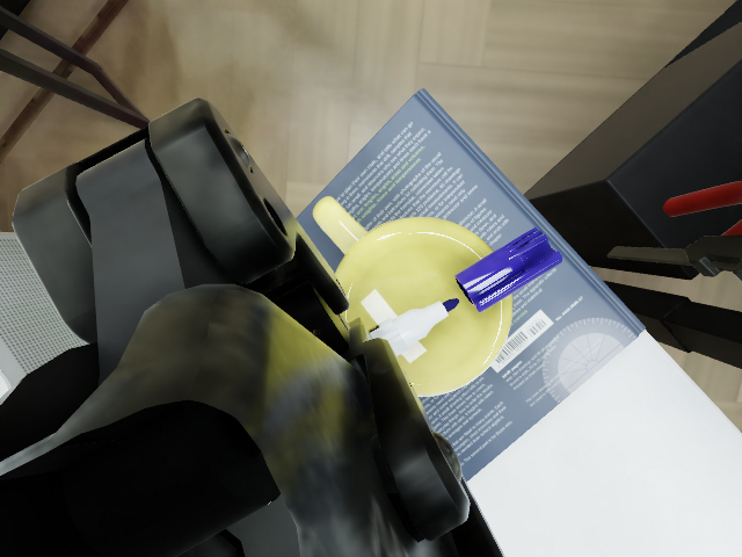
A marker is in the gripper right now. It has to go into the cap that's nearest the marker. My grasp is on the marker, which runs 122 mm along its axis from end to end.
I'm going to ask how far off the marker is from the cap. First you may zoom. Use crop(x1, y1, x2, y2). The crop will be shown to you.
crop(380, 240, 500, 360)
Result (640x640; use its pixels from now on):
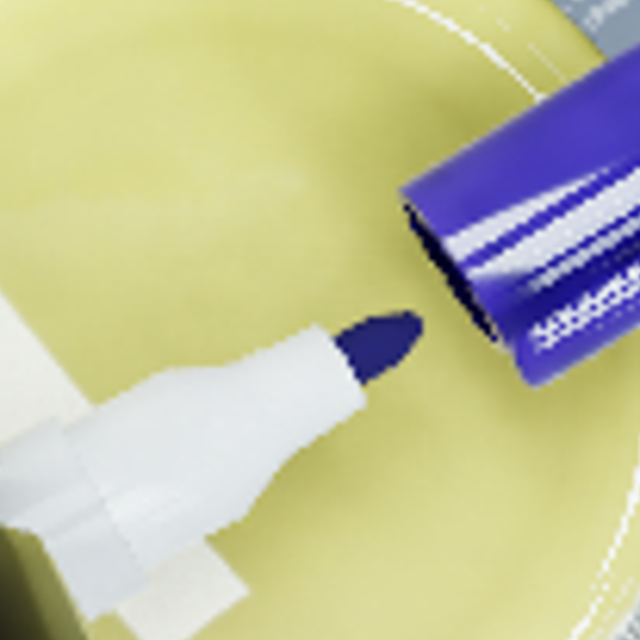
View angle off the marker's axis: 77.2 degrees
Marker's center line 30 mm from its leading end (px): [84, 508]
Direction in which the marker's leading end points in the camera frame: [0.87, -0.49, 0.02]
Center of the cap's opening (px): [448, 272]
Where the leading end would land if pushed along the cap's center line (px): [468, 291]

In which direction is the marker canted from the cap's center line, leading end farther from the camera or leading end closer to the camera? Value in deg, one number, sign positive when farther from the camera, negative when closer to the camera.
8.9

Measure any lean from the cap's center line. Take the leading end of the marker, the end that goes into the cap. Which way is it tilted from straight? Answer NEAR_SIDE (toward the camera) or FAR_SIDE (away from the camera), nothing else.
FAR_SIDE
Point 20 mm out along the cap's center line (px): [234, 402]

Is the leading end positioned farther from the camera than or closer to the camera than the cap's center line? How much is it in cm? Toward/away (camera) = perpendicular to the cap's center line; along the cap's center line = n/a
Hard to tell from this view: probably between 1.60 cm closer and 0.60 cm farther. I'd look again from closer, or from another side.
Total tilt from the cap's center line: 9.1 degrees
